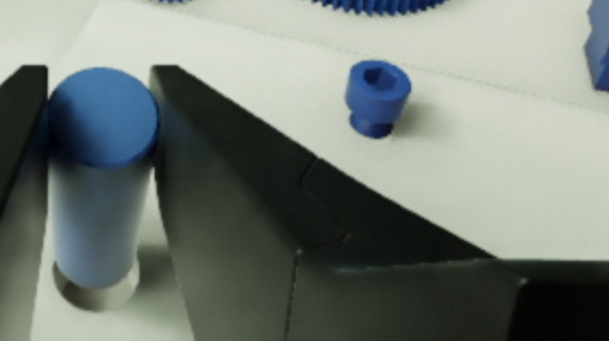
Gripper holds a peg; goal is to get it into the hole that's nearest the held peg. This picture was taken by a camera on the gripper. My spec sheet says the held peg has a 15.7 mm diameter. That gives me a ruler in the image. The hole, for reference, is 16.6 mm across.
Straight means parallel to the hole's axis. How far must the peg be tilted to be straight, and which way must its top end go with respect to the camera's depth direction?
12.2 degrees, top end away from the camera
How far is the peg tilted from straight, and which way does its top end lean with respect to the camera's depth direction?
12.2 degrees, top end toward the camera
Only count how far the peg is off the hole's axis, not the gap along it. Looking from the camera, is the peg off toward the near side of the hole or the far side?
Near side
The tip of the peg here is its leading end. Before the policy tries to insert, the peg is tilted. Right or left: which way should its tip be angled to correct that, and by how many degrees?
Right, 3.0 degrees
